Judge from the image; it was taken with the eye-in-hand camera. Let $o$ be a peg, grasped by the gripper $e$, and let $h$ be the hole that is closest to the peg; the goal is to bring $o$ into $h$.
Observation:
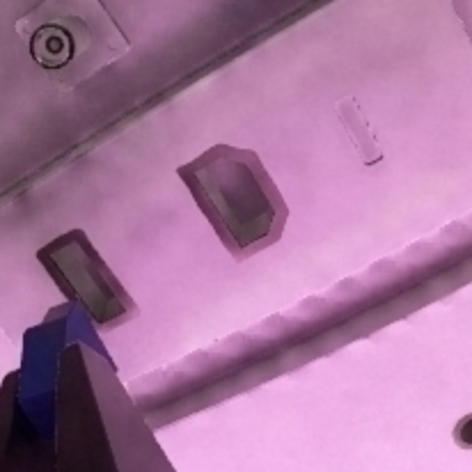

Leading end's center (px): (84, 339)
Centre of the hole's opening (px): (87, 283)
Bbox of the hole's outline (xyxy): [48, 239, 127, 325]
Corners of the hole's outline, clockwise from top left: (48, 255), (76, 239), (127, 311), (99, 325)
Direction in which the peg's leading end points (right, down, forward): [0.20, -0.40, 0.89]
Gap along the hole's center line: 10.6 mm
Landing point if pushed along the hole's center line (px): (94, 313)
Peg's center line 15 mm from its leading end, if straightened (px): (67, 381)
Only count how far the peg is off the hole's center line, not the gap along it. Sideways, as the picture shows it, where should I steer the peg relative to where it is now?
Further left
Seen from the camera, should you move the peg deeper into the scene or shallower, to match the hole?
Shallower
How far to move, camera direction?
6.3 mm toward the camera.
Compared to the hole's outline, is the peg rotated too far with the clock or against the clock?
with
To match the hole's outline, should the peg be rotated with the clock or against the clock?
against
